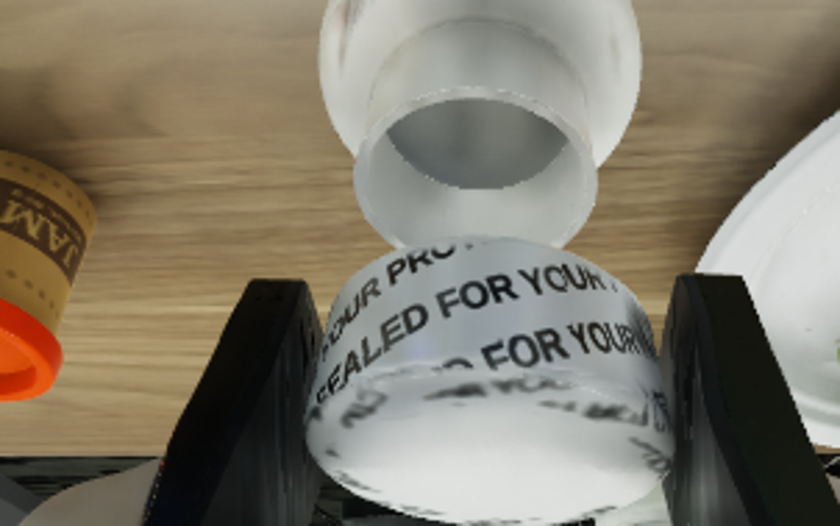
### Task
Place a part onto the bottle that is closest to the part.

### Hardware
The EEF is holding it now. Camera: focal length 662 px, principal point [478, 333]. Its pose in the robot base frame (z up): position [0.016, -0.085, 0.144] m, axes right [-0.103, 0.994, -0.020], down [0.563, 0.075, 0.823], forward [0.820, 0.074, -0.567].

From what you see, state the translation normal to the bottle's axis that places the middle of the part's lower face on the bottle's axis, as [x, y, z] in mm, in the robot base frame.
[-6.7, -2.8, 0.0]
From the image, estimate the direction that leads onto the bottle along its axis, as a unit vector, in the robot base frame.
[0.00, 0.00, -1.00]
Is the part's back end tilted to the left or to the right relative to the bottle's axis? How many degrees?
1° left
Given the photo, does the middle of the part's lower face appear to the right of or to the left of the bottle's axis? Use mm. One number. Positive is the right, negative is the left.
2.2
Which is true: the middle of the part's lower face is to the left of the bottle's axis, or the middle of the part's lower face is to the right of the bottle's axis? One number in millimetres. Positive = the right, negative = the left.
2.2
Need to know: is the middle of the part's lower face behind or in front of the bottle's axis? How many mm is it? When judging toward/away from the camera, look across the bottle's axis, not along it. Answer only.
7.0 mm behind
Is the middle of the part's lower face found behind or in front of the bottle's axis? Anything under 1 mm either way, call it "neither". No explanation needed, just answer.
Behind
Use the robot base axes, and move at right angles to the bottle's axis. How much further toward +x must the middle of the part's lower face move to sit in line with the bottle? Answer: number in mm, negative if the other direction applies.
-6.7
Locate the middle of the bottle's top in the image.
[475, 194]
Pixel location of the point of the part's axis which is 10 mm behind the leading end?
[487, 412]
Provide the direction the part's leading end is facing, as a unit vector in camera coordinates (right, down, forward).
[0.04, -0.81, 0.59]
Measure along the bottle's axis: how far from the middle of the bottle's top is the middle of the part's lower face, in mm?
17.4 mm
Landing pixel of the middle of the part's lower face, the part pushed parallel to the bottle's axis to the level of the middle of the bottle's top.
[491, 233]
